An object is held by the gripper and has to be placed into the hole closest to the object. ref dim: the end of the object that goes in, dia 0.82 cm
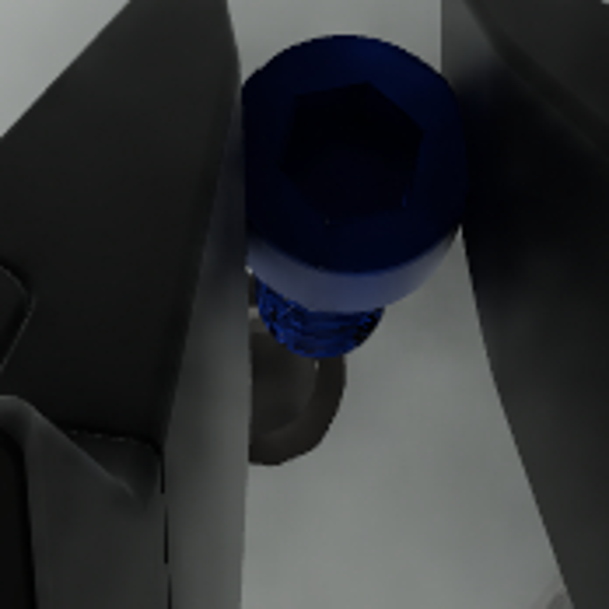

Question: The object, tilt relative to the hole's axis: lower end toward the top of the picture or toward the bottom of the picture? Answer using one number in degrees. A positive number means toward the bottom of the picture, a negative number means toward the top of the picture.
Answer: 1

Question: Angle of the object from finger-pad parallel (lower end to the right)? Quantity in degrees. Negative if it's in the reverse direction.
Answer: 0

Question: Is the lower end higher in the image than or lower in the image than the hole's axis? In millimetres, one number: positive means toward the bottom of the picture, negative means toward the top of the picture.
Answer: -1.9

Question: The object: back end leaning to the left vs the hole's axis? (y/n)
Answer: No

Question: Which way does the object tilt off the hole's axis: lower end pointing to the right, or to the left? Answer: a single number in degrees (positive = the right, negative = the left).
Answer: -5

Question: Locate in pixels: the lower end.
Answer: [319, 292]

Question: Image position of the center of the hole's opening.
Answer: [252, 368]

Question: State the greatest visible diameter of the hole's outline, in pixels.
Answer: 132

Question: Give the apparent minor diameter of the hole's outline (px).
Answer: 128

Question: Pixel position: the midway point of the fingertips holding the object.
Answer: [310, 67]

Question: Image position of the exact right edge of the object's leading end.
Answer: [385, 292]

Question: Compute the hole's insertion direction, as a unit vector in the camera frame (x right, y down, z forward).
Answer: [0.12, 0.44, 0.89]

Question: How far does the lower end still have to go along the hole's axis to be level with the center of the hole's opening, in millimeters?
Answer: Unclear when looking along the axis: probably 5 to 21 mm. A side view would help.

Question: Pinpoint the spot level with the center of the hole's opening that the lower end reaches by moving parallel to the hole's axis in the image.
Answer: [325, 338]

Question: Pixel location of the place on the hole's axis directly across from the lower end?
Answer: [238, 325]
